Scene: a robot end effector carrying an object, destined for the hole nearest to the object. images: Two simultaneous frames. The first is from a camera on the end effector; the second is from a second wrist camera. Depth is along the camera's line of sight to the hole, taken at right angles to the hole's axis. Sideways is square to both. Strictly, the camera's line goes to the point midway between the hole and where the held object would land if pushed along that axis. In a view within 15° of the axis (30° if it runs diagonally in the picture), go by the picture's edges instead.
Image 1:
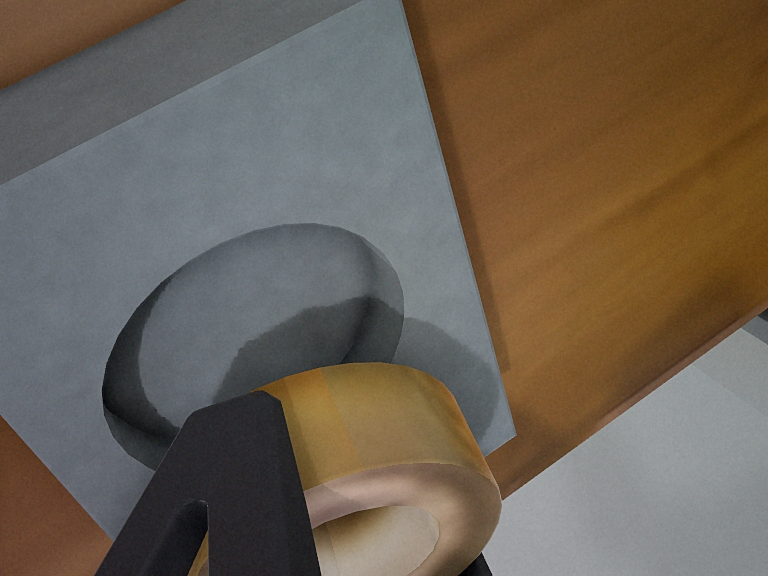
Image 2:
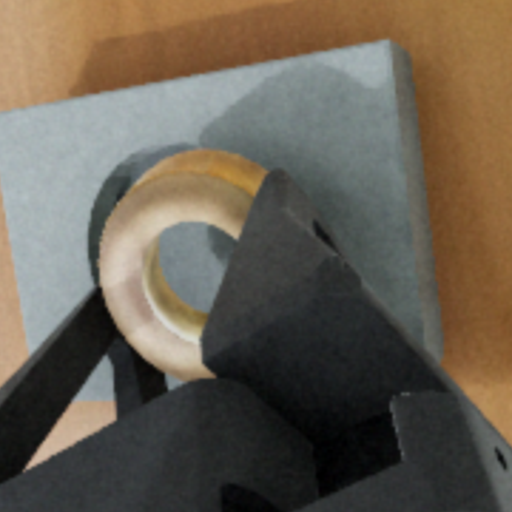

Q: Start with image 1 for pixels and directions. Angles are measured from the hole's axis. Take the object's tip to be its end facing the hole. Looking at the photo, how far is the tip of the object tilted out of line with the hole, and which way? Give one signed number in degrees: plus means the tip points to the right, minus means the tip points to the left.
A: 15°
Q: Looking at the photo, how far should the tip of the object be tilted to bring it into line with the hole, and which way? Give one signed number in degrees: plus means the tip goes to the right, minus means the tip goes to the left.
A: -15°
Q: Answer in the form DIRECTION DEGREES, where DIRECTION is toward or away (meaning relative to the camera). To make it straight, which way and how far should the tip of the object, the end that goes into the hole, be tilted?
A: away 5
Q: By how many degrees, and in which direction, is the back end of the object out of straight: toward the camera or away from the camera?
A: 5°, away from the camera
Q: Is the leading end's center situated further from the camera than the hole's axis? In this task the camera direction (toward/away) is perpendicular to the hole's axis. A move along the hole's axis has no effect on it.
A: yes
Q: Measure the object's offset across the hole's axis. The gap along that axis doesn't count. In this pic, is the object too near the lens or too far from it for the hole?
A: Too far
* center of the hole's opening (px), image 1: [265, 358]
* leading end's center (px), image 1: [316, 458]
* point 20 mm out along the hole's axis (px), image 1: [322, 436]
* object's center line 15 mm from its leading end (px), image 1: [341, 542]
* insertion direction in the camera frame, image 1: [-0.49, -0.47, 0.73]
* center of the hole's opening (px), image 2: [174, 251]
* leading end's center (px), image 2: [213, 257]
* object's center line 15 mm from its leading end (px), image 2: [196, 284]
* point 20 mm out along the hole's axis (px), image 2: [135, 263]
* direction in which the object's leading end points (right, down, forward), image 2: [0.18, -0.37, 0.91]
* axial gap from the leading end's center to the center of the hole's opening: 11 mm
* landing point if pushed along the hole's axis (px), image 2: [230, 251]
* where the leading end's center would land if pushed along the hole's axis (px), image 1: [288, 418]
